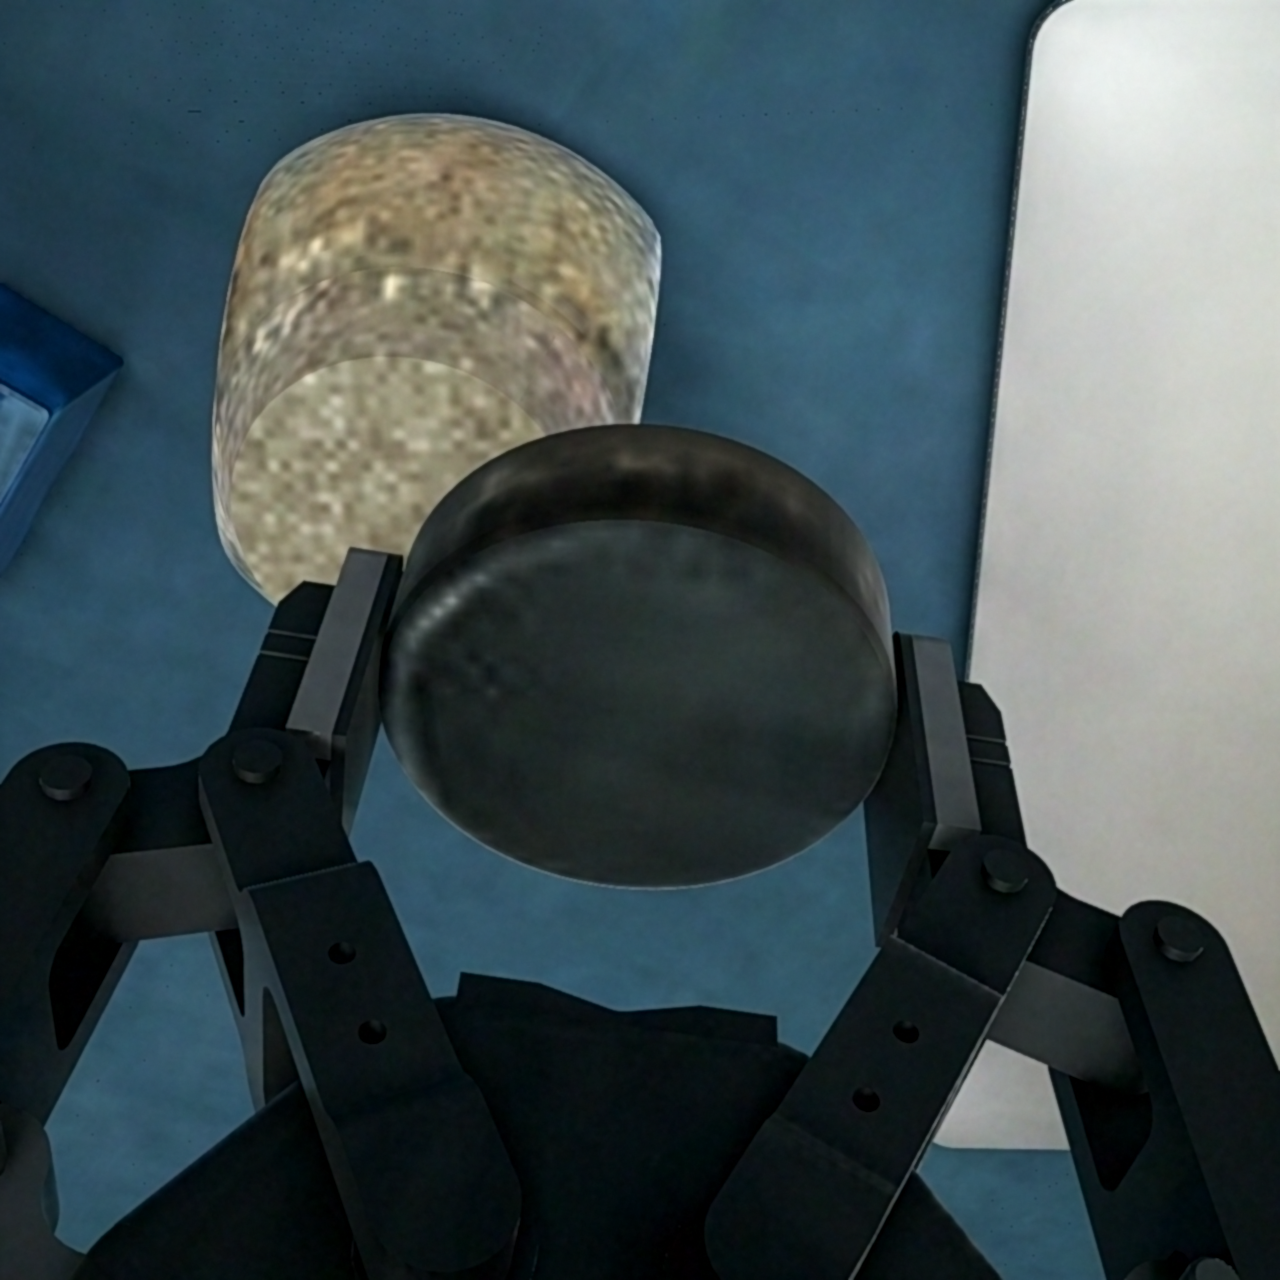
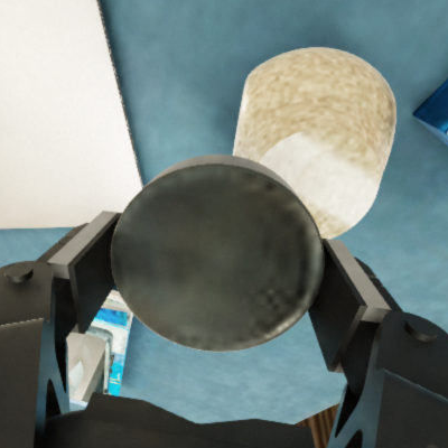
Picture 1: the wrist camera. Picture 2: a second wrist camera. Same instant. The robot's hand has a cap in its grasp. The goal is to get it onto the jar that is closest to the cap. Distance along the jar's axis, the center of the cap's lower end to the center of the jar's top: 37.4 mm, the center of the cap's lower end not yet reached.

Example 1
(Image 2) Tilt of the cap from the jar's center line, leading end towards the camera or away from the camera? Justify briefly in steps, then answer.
Leading end at (215, 248)
10 mm back along its center line: (214, 261)
If it were straight, that would be at (213, 266)
The difference has a component of 3.9 px towards the camera
At about 2.38 px/mm, that's 3.9 / 2.38 = 1.6 mm
Its back end leans asin(1.6 / 10) = 9° that way, so its leading end points away from the camera
Final answer: away

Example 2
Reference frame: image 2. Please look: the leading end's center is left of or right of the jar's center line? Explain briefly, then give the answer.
Leading end at (215, 248), jar at (309, 193)
Gap along the axis ≈ 37.4 mm
Pushed straight on, it lands at (222, 201)
Its miss has a component of 87.8 px left
Scale that way ≈ 2.29 px/mm
Offset = 87.8 / 2.29 = 38.3 mm
Final answer: left

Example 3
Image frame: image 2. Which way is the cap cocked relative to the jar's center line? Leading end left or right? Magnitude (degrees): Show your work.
Leading end at (215, 248)
10 mm back along its center line: (214, 261)
If it were straight, that would be at (213, 266)
The difference has a component of 2.1 px right
At about 2.93 px/mm, that's 2.1 / 2.93 = 0.7 mm
Its back end leans asin(0.7 / 10) = 4° that way, so its leading end points left
Final answer: 4 degrees left
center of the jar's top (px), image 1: (404, 520)
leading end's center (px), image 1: (643, 627)
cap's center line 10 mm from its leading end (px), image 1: (638, 677)
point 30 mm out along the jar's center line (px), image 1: (372, 617)
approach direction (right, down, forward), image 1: [0.02, -0.52, 0.85]
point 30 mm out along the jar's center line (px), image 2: (324, 230)
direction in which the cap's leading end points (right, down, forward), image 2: [0.11, -0.47, 0.88]
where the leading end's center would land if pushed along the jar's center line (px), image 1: (647, 503)
